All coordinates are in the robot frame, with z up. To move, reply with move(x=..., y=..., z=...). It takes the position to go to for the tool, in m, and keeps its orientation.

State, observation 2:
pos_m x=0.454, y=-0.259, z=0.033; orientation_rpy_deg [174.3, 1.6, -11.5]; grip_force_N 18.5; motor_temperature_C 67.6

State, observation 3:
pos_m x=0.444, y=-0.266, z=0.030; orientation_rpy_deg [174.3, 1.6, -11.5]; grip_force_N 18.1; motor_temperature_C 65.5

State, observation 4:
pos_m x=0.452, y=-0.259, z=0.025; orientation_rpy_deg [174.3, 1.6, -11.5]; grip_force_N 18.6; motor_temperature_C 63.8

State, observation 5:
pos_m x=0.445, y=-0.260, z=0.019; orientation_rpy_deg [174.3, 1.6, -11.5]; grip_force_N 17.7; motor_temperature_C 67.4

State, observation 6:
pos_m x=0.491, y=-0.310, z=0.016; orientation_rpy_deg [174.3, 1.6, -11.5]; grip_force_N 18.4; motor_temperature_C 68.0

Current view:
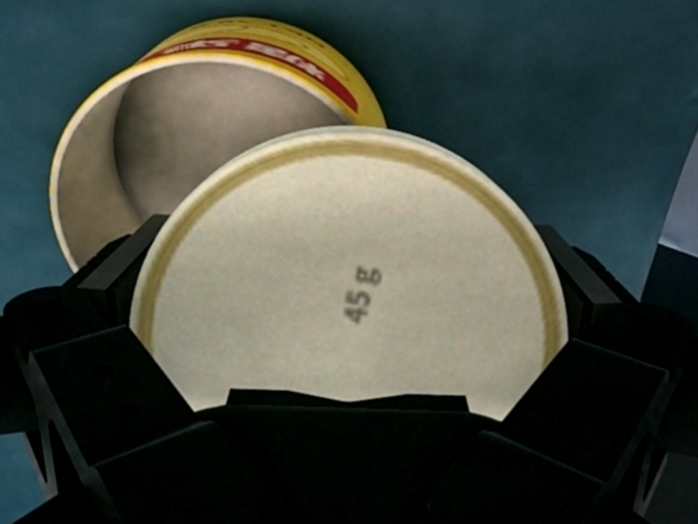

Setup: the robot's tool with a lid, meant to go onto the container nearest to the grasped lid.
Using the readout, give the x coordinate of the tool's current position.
0.491
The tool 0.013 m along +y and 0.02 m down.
move(x=0.491, y=-0.297, z=-0.004)
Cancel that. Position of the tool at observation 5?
x=0.445, y=-0.260, z=0.019
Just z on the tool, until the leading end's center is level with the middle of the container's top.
move(x=0.491, y=-0.310, z=-0.005)
